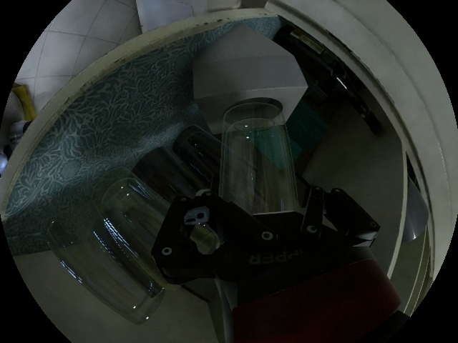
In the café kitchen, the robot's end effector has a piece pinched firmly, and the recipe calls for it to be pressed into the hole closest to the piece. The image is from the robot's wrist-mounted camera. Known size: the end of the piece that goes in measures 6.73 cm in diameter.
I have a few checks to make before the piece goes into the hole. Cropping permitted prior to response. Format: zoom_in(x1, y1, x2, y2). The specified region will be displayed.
zoom_in(140, 60, 310, 230)
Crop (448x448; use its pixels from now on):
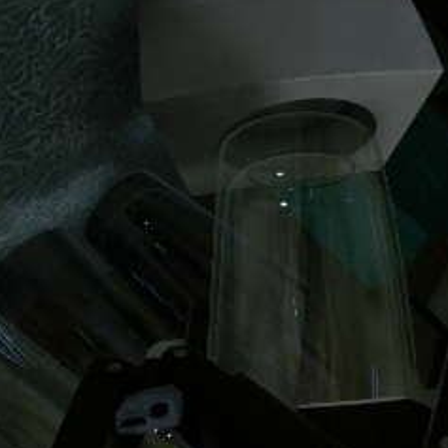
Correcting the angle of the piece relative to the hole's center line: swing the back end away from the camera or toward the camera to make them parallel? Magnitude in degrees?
1° toward
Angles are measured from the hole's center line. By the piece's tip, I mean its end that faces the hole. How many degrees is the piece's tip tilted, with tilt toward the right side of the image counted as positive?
7°
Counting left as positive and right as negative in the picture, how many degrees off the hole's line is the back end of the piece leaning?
7°
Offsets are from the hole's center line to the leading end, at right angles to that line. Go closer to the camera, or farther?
Farther.
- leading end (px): (298, 144)
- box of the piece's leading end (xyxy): [223, 108, 373, 169]
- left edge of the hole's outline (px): (219, 158)
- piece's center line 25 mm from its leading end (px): (303, 202)
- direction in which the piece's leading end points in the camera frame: [-0.04, -1.00, 0.07]
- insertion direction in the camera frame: [-0.14, -0.98, 0.11]
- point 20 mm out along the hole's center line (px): (307, 185)
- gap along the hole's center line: 4 mm
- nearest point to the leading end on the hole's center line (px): (299, 149)
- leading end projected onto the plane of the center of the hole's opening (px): (296, 135)
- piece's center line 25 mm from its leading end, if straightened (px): (310, 201)
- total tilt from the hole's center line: 7°
